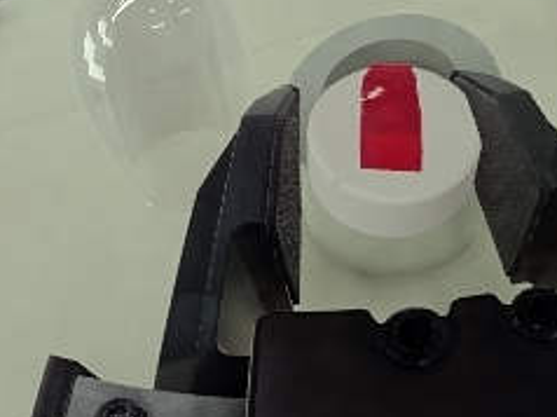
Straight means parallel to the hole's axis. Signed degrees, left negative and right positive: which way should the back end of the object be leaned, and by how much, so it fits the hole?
-12°

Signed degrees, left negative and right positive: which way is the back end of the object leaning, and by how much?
+12°

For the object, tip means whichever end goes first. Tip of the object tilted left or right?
Left

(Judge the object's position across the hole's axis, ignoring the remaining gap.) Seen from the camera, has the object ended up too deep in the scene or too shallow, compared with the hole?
Too shallow

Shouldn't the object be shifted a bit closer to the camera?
No
